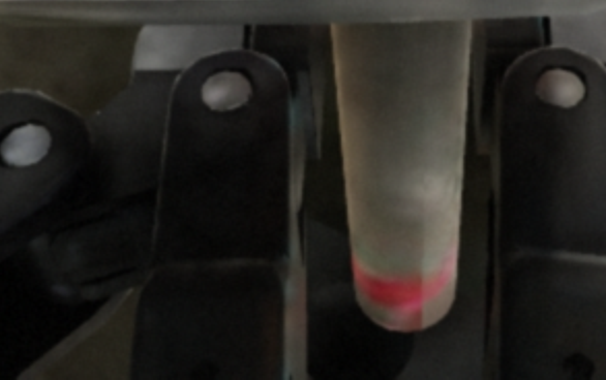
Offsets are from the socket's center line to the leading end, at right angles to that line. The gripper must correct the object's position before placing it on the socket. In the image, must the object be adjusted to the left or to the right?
To the left
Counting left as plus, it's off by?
-8.4 mm
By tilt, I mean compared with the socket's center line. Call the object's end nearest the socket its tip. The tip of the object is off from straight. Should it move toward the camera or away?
toward
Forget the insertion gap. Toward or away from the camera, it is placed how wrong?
Too far away from the camera
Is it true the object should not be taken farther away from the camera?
Yes
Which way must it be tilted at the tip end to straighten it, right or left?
left
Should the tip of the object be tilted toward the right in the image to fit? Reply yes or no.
no
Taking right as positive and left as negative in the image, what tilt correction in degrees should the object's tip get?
-6°
